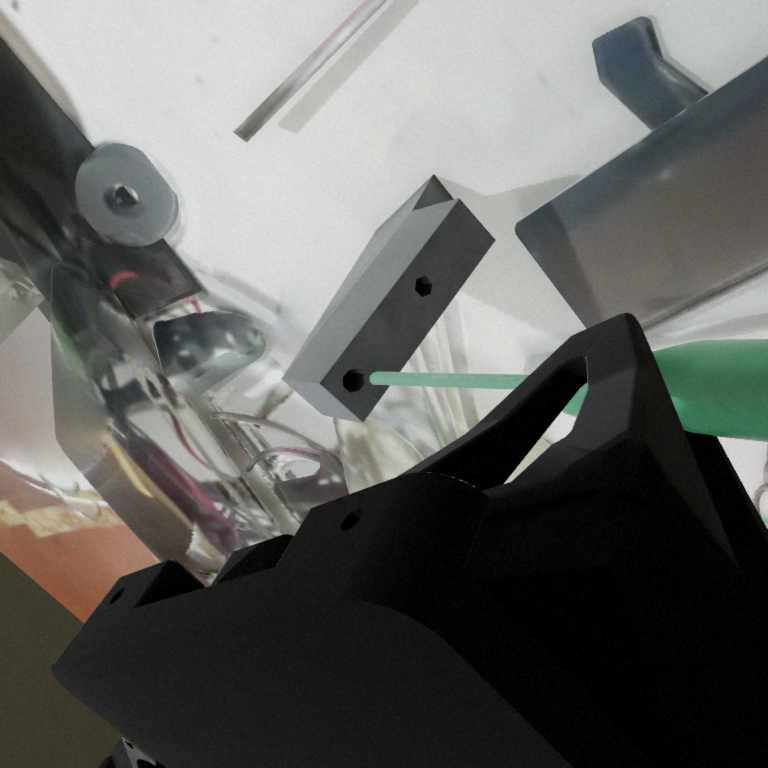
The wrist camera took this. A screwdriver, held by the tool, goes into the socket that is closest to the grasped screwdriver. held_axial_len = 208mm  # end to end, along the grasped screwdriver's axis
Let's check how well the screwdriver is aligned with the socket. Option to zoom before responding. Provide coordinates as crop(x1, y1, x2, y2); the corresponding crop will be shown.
crop(310, 330, 410, 430)
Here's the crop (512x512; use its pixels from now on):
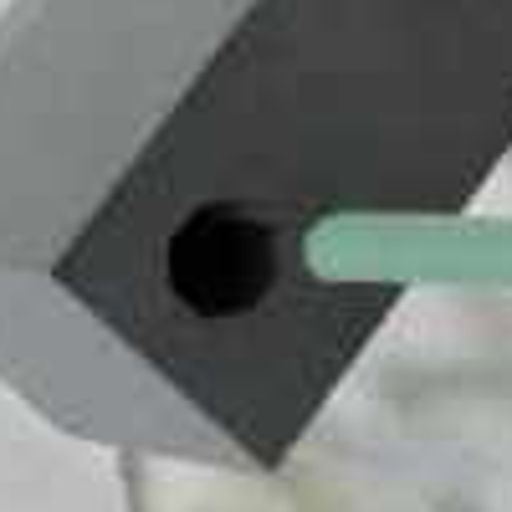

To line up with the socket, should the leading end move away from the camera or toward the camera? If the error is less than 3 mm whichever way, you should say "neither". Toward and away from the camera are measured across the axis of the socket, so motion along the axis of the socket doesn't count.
neither

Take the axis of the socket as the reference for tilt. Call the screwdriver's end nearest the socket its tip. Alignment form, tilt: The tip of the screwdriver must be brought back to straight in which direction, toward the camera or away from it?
The tip must be brought back 8° toward the camera.

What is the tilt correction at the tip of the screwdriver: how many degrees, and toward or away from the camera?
8° toward the camera
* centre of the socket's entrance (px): [224, 256]
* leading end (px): [335, 245]
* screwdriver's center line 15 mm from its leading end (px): [410, 248]
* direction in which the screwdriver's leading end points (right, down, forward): [-0.37, -0.02, 0.93]
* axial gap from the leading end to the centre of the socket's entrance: 16.9 mm
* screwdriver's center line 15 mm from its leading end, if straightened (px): [434, 254]
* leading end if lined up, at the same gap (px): [326, 266]
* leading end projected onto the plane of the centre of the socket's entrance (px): [232, 236]
